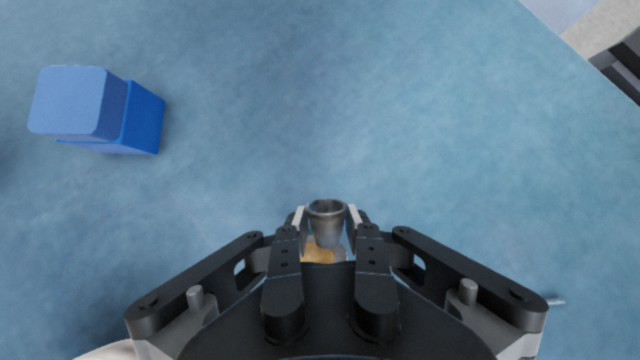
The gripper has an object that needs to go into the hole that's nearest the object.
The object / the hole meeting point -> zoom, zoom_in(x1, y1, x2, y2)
zoom_in(280, 190, 380, 290)
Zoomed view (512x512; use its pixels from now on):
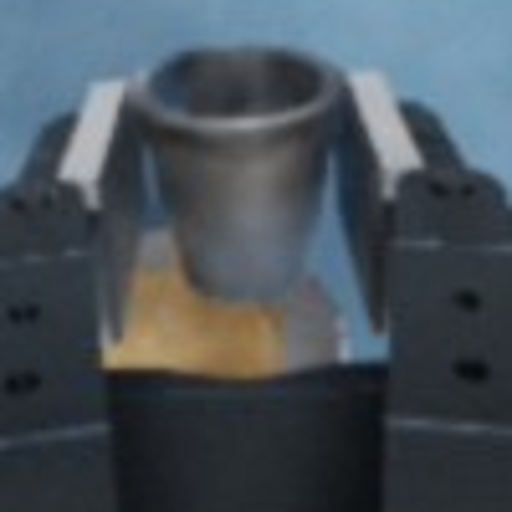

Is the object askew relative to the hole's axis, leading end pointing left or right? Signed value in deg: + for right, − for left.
-1

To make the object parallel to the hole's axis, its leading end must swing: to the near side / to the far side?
far side

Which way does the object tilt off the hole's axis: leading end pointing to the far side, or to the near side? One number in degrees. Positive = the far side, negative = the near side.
-8

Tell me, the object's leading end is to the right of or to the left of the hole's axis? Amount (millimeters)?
right, 11 mm

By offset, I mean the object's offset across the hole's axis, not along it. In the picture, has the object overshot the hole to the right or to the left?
It has overshot to the right.

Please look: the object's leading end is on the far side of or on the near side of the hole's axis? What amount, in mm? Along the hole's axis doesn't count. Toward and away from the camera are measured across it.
far side, 10 mm

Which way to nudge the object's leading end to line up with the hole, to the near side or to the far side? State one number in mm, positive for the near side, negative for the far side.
10
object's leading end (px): (244, 268)
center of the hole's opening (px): (172, 337)
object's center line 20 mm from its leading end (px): (239, 150)
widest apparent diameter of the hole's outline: 194 px
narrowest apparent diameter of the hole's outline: 144 px
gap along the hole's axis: 3 mm
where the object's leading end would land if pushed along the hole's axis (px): (245, 281)
